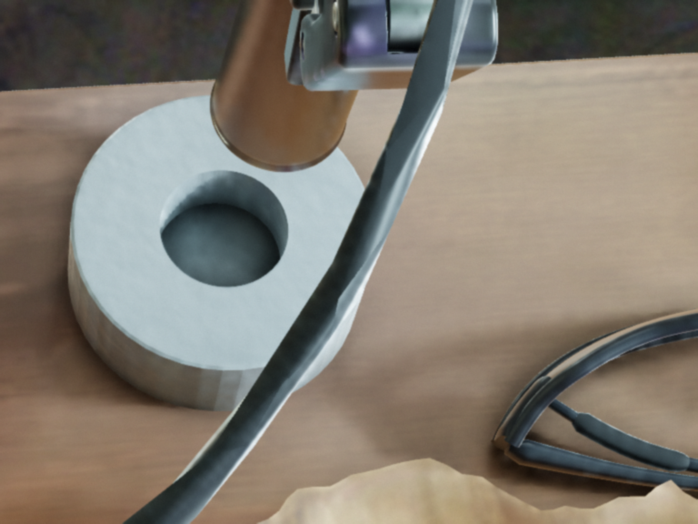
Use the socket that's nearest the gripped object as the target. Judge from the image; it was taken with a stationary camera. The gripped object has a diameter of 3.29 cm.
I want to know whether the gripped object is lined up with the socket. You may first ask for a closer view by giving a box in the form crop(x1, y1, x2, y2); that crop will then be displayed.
crop(100, 0, 430, 330)
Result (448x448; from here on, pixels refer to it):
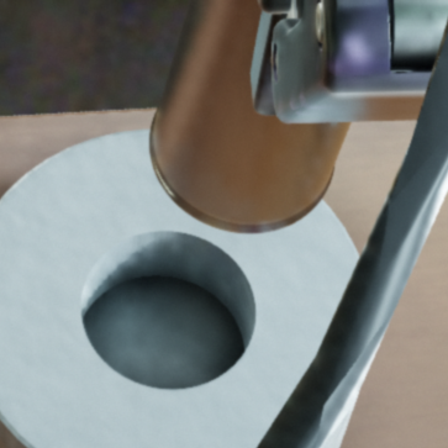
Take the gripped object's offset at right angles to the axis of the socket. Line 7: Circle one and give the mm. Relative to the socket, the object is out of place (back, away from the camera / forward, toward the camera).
Back, away from the camera, 3.8 mm
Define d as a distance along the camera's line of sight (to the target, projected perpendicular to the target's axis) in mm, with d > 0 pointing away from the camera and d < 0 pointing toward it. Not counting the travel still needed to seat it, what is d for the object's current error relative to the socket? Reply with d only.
3.8
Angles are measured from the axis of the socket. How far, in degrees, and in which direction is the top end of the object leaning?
3° to the right
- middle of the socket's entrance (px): (168, 309)
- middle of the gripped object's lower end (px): (241, 150)
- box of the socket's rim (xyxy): [80, 231, 255, 389]
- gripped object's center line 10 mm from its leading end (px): (251, 123)
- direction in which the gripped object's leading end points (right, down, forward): [-0.19, 0.42, 0.89]
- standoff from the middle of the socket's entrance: 59.9 mm
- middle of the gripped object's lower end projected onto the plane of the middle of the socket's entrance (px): (208, 299)
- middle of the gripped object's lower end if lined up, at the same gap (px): (198, 161)
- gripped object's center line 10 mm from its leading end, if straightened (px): (248, 123)
